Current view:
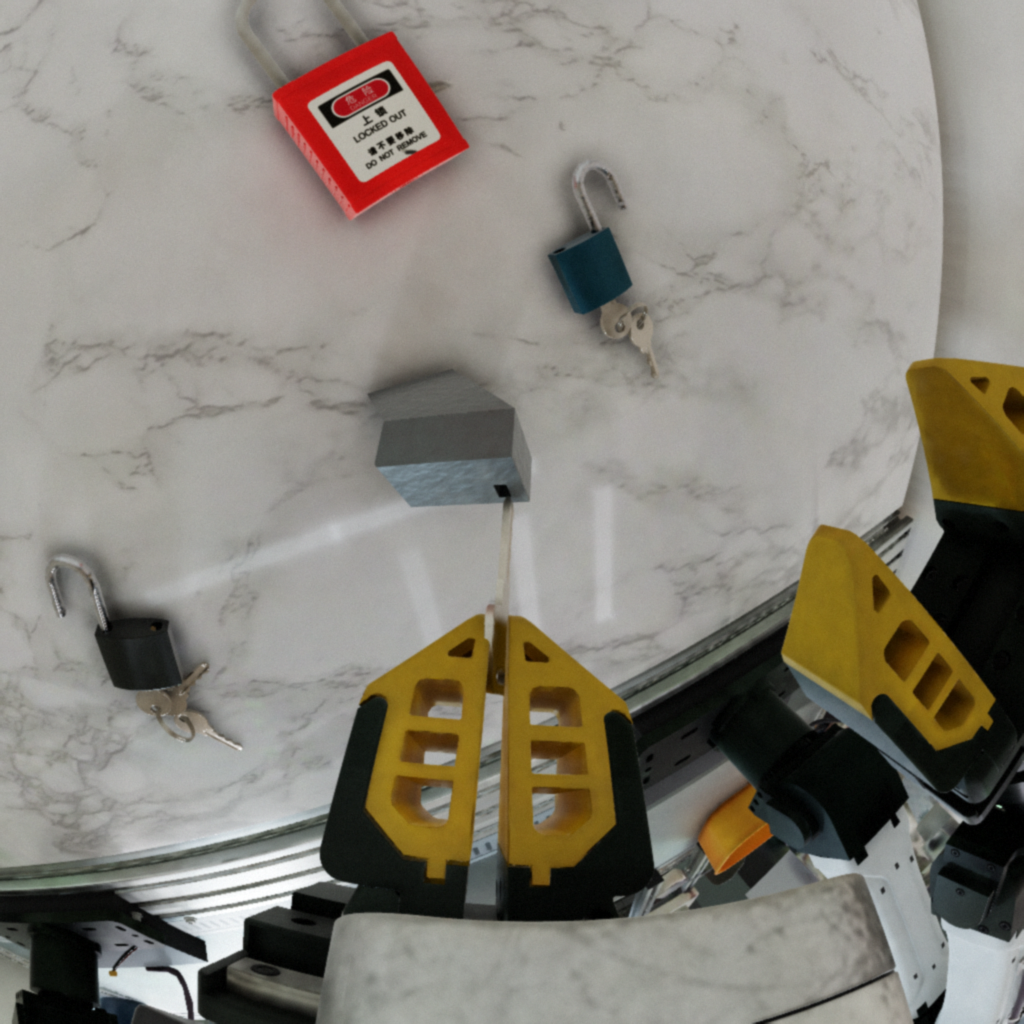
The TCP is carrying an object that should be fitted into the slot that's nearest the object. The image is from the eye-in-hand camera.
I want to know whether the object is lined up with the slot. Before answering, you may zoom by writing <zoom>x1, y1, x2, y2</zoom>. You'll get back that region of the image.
<zoom>450, 480, 610, 640</zoom>
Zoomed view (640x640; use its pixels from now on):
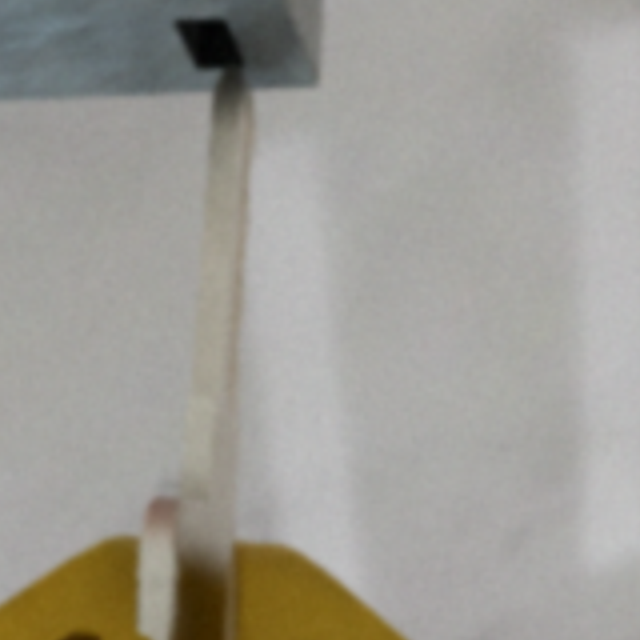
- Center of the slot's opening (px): (210,44)
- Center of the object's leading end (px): (236,74)
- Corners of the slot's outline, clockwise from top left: (171,20), (224,17), (247,67), (196,70)
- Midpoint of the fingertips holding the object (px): (206,510)
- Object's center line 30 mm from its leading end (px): (206,508)
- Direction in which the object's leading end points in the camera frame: [0.06, -0.92, 0.38]
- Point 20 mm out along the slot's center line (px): (190,325)
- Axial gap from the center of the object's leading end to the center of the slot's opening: 0.9 mm
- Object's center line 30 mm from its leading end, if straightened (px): (209,503)
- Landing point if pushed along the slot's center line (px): (237,63)
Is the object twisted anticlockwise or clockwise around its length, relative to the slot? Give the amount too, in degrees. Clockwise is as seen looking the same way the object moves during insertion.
Clockwise, 1 degree
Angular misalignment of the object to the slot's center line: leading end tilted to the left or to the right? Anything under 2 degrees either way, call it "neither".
neither
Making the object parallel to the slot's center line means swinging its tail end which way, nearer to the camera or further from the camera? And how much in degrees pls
Nearer, 3 degrees
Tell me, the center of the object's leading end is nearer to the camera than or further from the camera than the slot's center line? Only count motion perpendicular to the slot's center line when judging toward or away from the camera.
Further
